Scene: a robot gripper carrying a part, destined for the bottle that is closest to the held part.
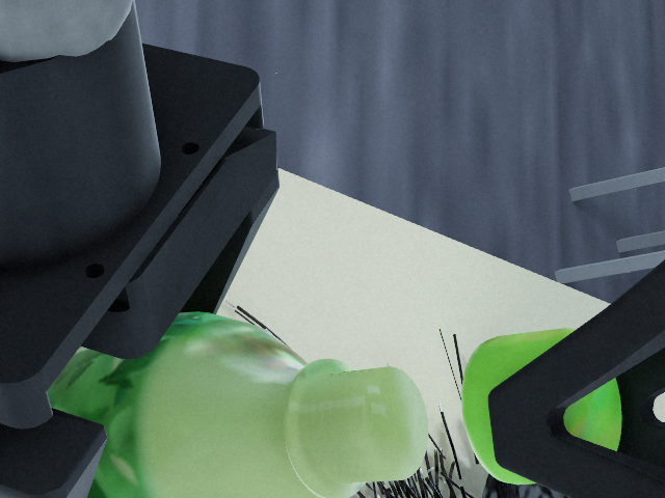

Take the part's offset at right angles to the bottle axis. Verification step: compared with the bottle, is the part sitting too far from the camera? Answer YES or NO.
YES
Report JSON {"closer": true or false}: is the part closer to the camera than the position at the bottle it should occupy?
{"closer": false}
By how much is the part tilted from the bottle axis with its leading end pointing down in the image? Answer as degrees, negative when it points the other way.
1
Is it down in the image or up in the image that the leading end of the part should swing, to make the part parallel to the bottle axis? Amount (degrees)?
Up, 1 degree
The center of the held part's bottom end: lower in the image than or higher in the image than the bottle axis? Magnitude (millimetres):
Higher, 0.2 mm
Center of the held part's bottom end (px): (504, 410)
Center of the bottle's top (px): (395, 423)
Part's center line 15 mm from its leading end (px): (568, 402)
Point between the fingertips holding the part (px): (538, 422)
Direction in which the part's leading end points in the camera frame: [-0.74, 0.19, 0.64]
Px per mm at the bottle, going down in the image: 4.7
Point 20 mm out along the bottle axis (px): (473, 414)
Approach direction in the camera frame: [-0.76, 0.17, 0.63]
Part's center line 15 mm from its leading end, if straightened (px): (569, 403)
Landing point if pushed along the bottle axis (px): (407, 420)
